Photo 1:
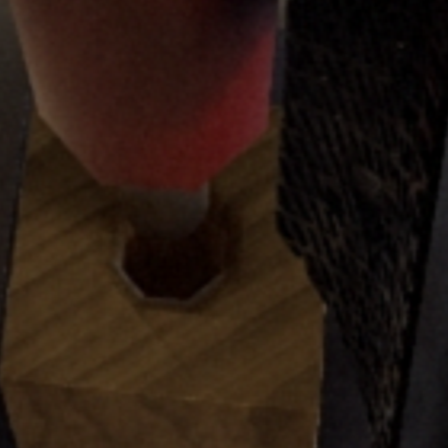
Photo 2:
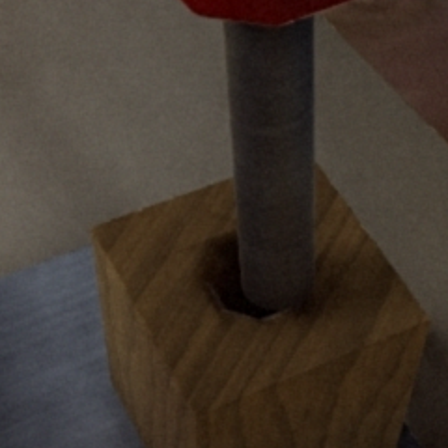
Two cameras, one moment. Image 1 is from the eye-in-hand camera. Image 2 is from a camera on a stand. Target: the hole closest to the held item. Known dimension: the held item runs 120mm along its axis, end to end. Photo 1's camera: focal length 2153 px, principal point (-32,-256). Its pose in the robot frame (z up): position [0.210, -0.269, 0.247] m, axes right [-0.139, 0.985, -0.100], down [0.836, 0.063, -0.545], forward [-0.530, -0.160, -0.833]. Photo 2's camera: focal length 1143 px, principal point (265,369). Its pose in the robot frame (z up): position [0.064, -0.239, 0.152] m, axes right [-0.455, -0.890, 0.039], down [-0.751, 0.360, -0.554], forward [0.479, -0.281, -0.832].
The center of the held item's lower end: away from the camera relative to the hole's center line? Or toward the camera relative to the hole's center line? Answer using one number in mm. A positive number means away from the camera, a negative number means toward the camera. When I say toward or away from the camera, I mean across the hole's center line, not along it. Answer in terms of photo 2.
-2.8

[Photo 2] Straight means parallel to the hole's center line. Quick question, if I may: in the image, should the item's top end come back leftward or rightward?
It should come back 5° rightward.

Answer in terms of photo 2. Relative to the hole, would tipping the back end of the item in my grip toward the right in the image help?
Yes

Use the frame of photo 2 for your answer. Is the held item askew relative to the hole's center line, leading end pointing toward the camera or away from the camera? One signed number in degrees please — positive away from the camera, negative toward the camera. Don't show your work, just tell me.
-6

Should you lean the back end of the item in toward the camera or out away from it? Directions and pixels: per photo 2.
toward

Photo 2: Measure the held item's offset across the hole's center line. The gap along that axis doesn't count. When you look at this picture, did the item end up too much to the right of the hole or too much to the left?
right

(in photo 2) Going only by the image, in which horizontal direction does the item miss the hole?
Rightward

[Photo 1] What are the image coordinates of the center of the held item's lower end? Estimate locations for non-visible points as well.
(164,198)

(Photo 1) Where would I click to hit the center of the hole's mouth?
(169,240)

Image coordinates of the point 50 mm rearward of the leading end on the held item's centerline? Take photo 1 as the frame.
(152,41)

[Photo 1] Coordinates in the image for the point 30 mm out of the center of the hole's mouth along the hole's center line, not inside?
(161,115)

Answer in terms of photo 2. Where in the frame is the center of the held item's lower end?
(278,286)

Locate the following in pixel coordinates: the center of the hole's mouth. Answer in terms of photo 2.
(257,272)

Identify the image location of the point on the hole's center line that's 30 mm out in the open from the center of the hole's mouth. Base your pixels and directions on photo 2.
(267,75)

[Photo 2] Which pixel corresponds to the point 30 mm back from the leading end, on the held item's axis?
(269,67)

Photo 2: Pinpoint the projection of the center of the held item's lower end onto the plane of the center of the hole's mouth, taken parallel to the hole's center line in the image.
(278,292)

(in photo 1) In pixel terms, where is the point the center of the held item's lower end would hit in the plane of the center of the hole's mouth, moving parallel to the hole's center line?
(164,202)

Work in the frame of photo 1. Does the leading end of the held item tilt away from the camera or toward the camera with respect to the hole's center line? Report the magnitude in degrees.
Away, 8°

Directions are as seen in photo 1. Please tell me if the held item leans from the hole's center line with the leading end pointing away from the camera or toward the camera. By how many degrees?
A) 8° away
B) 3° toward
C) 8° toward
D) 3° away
A
